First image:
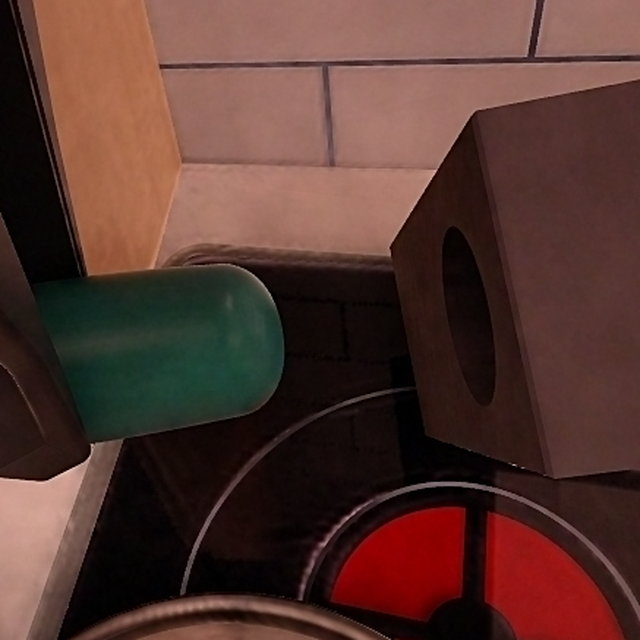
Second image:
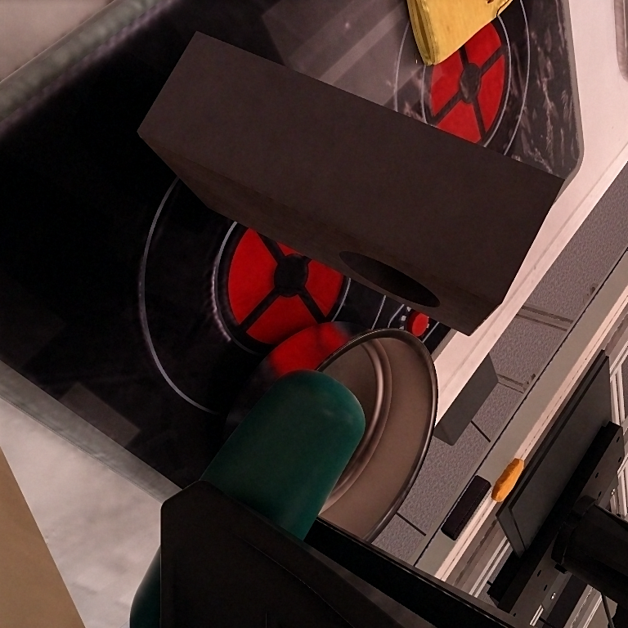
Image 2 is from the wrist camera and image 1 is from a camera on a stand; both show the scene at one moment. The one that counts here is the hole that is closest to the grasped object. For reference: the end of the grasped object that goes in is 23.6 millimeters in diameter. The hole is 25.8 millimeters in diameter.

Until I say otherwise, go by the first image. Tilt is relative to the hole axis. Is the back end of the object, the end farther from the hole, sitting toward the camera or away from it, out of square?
Away from it
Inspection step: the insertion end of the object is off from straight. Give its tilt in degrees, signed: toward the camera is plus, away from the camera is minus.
3°
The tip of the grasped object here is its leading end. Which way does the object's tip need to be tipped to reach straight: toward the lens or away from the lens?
Away from the lens, by 3°.
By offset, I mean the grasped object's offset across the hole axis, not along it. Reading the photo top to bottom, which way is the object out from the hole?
Toward the top
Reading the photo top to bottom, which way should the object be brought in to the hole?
Toward the bottom
